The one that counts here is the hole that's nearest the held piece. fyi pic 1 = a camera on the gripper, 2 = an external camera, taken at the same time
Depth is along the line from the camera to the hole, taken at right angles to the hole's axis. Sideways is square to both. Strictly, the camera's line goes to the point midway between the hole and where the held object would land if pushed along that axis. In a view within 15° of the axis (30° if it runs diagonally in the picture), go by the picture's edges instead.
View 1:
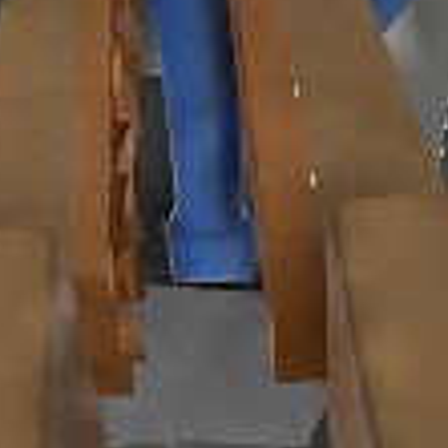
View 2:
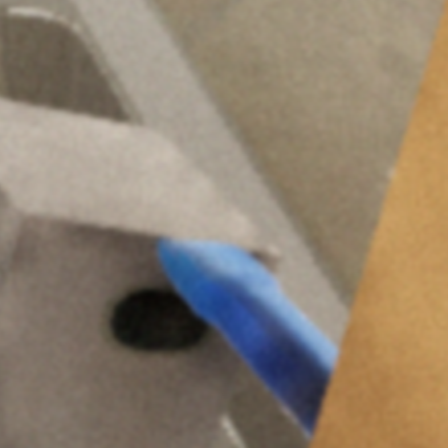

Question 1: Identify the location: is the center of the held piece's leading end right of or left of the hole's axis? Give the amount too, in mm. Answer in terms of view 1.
right, 2.3 mm
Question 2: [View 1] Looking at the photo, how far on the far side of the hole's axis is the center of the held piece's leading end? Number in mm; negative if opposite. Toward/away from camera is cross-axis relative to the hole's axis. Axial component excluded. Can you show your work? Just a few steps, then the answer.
View 1: leading end at [216, 280], hole at [204, 227]
View 2: leading end at [189, 245], hole at [160, 321]
Let g be the gap along the axis, d the offset away from view 1's camera, and s the offset to the right in view 1
s ≈ 2.3 mm
In view 1 it looks -4.5 mm out along the axis: 0.6 g + 0.8 d - 0.01 s = -4.5
In view 2 it looks 5.7 mm across the axis (right is positive): -0.92 d - 0.4 s = 5.7
Solving: g = 2.1 mm, d = -7.2 mm
=> -7.2
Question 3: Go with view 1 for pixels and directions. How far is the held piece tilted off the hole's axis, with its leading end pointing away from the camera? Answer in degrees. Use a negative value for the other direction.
-3
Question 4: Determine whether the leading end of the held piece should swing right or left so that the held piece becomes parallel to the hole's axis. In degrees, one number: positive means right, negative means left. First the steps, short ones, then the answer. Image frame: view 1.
Leading end at [216, 280]
30 mm back along its center line: [188, 35]
If it were straight, that would be at [265, 60]
The difference has a component of 81.2 px left
At about 12.26 px/mm, that's 81.2 / 12.26 = 6.6 mm
Its rear end leans asin(6.6 / 30) = 13° that way, so its leading end points right
=> -13
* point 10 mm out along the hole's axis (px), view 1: [217, 164]
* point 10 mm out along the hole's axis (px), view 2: [206, 375]
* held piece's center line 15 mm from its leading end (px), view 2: [289, 348]
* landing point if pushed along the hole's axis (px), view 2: [180, 235]
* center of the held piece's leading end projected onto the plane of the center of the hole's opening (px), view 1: [213, 292]
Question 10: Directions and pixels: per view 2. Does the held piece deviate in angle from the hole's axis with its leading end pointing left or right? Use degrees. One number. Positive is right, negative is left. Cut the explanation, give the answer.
-2
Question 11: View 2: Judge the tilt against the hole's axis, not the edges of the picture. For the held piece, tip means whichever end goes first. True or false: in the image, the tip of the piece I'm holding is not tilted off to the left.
False
